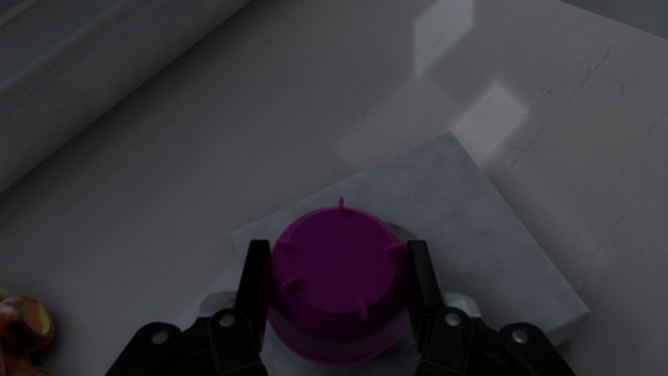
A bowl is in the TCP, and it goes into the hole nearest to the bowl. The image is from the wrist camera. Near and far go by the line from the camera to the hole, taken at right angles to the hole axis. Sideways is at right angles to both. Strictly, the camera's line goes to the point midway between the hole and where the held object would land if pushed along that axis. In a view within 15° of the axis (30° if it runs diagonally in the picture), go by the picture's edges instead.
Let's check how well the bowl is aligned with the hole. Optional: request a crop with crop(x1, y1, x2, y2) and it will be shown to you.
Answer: crop(230, 66, 540, 376)
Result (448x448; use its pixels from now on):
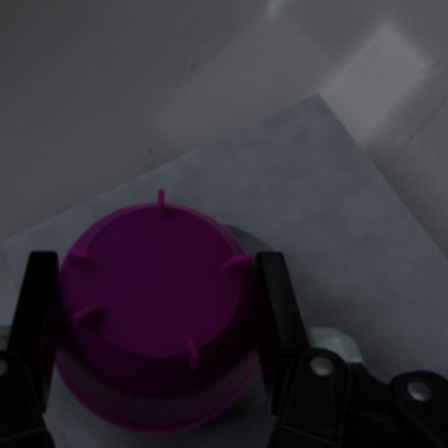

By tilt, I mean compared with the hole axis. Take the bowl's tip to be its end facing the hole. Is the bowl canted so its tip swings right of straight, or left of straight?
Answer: Left

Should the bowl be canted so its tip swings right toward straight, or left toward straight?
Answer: Right

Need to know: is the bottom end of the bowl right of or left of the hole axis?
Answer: left

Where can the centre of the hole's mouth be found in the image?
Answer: (195,316)

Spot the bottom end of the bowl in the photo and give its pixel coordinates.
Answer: (155,323)

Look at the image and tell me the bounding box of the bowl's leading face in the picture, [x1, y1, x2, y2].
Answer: [48, 229, 261, 434]

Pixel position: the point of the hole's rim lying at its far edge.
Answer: (155,232)

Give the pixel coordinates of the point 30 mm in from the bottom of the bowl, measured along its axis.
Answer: (159,279)

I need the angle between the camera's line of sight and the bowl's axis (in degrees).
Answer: 20°

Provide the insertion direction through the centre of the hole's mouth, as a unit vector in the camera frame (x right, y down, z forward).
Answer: [0.19, 0.52, 0.83]

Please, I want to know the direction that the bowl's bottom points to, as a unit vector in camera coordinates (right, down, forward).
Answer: [-0.03, 0.54, 0.84]

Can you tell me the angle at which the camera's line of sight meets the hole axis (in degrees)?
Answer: 22°

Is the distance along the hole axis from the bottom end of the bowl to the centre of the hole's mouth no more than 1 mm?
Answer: no

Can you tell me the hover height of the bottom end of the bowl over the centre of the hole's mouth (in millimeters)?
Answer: 13.6 mm

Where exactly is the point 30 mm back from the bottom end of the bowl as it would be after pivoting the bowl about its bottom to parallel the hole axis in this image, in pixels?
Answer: (133,281)

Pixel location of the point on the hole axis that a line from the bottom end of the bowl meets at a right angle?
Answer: (188,299)

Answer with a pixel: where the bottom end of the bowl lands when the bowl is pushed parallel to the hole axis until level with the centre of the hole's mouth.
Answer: (163,339)
